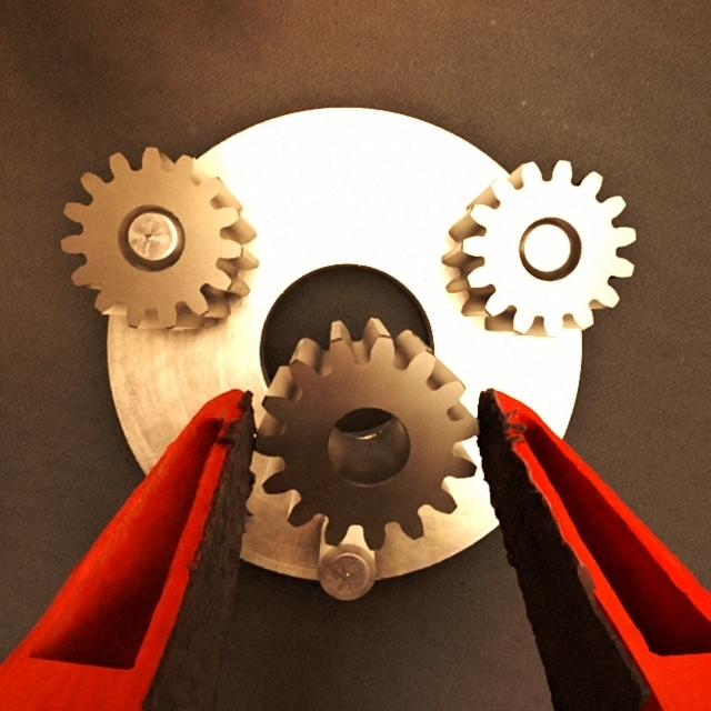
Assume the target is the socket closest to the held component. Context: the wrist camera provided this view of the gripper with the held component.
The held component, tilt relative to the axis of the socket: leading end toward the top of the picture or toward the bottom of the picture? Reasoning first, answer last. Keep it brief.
Leading end at (361, 407)
20 mm back along its center line: (366, 437)
If it were straight, that would be at (365, 424)
The difference has a component of 13.2 px toward the bottom of the picture
At about 5.06 px/mm, that's 13.2 / 5.06 = 2.6 mm
Its rear end leans asin(2.6 / 20) = 7° that way, so its leading end points toward the top of the picture
Answer: up
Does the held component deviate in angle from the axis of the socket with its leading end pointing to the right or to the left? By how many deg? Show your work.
Leading end at (361, 407)
20 mm back along its center line: (366, 437)
If it were straight, that would be at (365, 424)
The difference has a component of 0.7 px to the right
At about 5.11 px/mm, that's 0.7 / 5.11 = 0.1 mm
Its rear end leans asin(0.1 / 20) = 0° that way
Answer: 0°
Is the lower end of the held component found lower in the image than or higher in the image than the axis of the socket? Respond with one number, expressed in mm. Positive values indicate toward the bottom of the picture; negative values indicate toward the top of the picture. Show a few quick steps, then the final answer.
Leading end at (361, 407), socket at (347, 351)
Gap along the axis ≈ 28.6 mm
Pushed straight in, it lands at (357, 391)
Its miss has a component of 40.1 px toward the bottom of the picture
Scale that way ≈ 3.44 px/mm
Offset = 40.1 / 3.44 = 11.7 mm
Answer: 11.7
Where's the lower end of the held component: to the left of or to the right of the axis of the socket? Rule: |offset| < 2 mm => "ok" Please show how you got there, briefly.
Leading end at (361, 407), socket at (347, 351)
Gap along the axis ≈ 28.6 mm
Pushed straight in, it lands at (357, 391)
Its miss has a component of 9.6 px to the right
Scale that way ≈ 3.45 px/mm
Offset = 9.6 / 3.45 = 2.8 mm
Answer: right
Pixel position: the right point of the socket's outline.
(435, 351)
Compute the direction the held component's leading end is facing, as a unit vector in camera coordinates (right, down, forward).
[-0.04, -0.19, 0.98]
